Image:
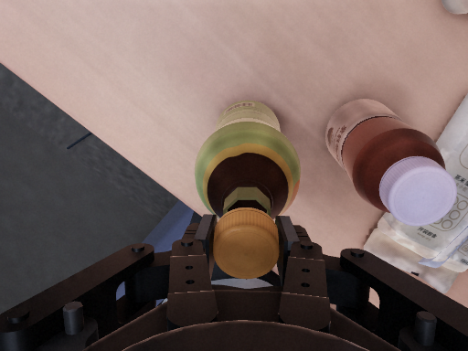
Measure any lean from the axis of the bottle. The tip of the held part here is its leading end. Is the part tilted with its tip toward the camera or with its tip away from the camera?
It's tilted 3.2° with its tip toward the camera.
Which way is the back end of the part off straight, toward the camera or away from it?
Away from the camera, by 3.2°.
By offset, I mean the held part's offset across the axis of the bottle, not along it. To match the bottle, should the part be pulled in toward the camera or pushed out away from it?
Pulled in
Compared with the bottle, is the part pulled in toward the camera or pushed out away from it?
Pushed out
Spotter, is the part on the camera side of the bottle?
No
